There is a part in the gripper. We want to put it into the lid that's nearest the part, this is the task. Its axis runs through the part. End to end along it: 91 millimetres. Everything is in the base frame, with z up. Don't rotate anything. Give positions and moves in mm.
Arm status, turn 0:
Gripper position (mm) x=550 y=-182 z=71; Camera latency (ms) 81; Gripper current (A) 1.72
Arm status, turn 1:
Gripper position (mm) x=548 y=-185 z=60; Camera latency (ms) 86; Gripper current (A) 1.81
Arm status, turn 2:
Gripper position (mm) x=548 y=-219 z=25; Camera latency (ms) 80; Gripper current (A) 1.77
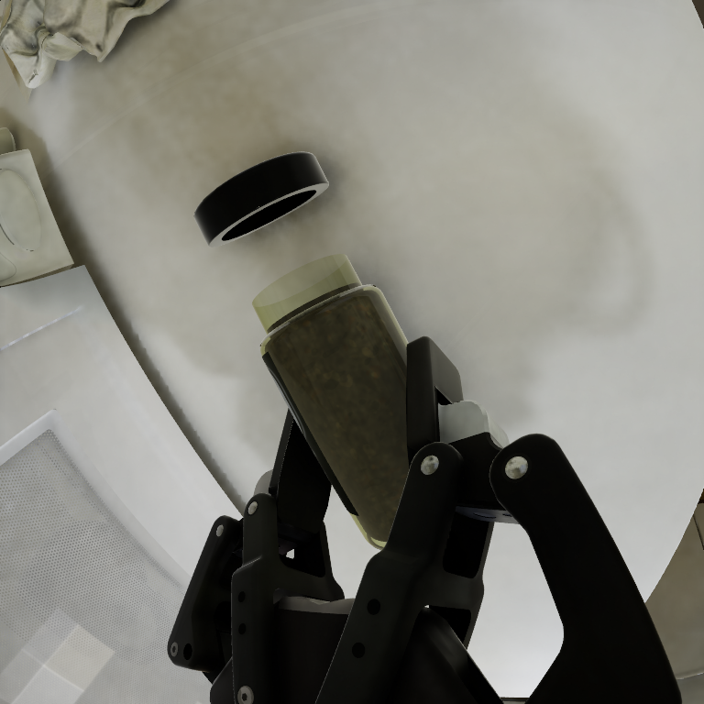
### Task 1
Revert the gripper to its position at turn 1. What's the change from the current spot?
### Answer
x=0 y=34 z=35
